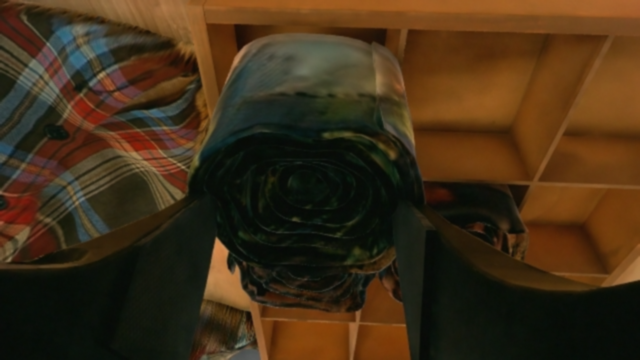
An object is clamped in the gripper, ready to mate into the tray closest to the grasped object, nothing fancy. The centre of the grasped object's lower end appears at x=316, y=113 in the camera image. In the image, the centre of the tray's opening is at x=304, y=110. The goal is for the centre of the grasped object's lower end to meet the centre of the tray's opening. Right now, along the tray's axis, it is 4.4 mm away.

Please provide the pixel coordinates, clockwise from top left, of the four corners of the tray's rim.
x=205, y=21, x=402, y=27, x=379, y=176, x=232, y=170
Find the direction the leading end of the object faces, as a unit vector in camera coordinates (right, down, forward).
[0.04, -0.73, 0.69]
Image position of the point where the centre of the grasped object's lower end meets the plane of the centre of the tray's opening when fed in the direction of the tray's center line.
x=316, y=108
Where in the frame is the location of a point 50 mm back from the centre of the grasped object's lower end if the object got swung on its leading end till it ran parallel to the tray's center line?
x=309, y=187
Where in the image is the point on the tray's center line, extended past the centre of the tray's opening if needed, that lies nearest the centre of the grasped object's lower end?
x=304, y=115
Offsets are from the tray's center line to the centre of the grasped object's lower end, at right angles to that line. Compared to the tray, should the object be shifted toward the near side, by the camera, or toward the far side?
Toward the far side, 1.7 mm.
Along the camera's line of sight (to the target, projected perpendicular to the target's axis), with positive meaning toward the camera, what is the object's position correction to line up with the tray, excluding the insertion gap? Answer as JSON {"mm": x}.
{"mm": -1.7}
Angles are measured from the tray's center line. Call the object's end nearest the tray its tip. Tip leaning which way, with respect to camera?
Toward the camera.
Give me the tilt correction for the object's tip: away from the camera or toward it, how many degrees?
Away from the camera, 3.6°
